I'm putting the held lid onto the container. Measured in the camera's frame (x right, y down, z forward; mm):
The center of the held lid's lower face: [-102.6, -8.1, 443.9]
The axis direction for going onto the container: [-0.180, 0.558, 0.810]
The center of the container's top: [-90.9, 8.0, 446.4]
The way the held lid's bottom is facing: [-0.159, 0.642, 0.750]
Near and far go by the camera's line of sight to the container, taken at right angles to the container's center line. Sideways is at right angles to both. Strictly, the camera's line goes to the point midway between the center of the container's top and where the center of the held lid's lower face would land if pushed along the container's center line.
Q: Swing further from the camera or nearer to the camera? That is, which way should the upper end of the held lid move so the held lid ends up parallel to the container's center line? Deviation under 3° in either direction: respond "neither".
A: nearer

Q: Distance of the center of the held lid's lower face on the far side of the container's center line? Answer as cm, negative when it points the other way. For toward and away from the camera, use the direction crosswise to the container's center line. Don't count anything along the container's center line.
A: +1.33

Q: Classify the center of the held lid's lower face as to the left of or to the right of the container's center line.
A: left

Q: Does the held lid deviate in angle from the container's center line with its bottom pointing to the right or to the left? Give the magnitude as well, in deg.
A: 0°
